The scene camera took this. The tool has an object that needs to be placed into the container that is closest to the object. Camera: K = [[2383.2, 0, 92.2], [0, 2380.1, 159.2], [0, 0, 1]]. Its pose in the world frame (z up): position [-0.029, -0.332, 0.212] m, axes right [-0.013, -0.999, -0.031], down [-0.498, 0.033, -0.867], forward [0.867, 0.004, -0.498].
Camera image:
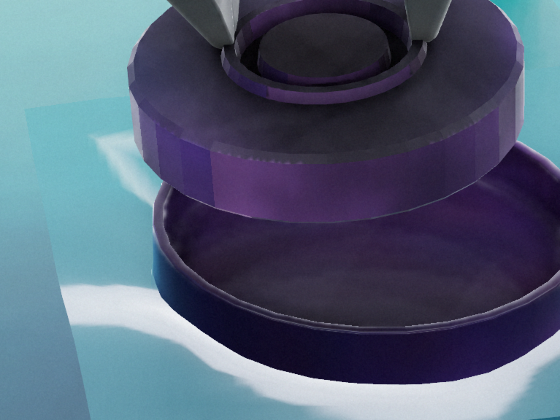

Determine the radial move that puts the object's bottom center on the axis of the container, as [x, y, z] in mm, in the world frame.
[-4.8, -5.7, 0.0]

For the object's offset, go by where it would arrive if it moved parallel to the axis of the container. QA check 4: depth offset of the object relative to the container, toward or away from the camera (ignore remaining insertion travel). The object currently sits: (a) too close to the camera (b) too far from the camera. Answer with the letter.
b

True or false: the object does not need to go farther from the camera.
True

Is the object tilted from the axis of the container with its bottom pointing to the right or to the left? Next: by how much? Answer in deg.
Right, 4 degrees

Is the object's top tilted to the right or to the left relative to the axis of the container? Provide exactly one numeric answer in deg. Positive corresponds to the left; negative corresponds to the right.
4

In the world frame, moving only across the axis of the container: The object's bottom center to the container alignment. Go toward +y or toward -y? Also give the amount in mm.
-y, 5.7 mm

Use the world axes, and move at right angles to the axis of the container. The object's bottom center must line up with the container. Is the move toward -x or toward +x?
-x

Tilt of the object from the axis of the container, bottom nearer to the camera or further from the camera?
Further

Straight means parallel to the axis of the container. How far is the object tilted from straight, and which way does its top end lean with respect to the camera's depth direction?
3 degrees, top end toward the camera

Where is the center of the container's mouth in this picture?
(369, 211)

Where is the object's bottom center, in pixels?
(327, 124)

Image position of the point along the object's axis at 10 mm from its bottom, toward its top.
(324, 63)

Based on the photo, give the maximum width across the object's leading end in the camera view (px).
383 px

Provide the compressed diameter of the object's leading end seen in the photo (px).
202 px

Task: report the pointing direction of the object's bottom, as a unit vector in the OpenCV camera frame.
[0.10, 0.84, 0.53]

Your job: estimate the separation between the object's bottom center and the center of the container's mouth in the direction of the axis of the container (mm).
11.7 mm

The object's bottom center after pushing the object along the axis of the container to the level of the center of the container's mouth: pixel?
(325, 195)

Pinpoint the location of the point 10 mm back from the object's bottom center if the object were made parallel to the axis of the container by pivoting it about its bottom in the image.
(328, 61)

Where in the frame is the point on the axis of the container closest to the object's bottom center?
(371, 139)
